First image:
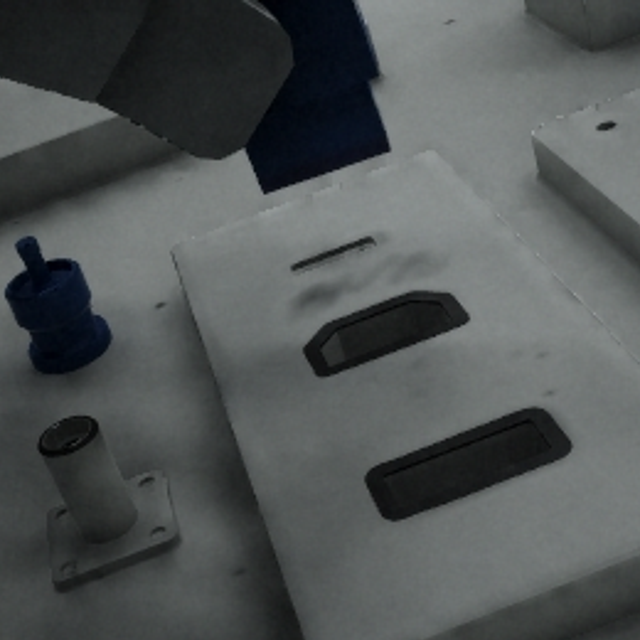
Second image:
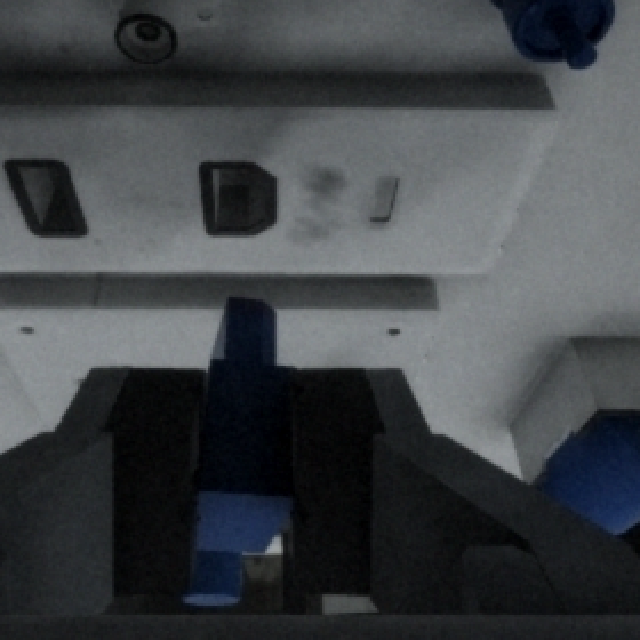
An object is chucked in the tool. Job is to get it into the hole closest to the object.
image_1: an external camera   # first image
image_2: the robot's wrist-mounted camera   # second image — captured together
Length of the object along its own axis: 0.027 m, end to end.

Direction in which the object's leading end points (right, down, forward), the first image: [0.33, 0.80, 0.50]
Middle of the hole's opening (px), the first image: (381, 328)
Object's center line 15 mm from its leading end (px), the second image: (239, 427)
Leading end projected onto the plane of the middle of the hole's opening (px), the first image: (375, 324)
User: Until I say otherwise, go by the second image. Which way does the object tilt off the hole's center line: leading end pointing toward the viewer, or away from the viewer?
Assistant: Away
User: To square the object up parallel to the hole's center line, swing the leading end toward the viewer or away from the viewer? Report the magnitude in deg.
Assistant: 3° toward
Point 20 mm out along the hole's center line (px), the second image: (234, 296)
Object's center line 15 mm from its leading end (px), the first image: (287, 59)
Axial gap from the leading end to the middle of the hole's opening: 26.1 mm
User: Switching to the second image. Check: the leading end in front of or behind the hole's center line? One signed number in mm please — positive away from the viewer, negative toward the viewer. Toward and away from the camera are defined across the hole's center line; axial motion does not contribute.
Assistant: -0.5
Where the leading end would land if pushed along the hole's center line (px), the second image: (248, 200)
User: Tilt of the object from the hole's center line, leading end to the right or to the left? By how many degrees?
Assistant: 0°
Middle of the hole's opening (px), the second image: (239, 201)
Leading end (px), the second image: (243, 329)
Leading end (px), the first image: (325, 162)
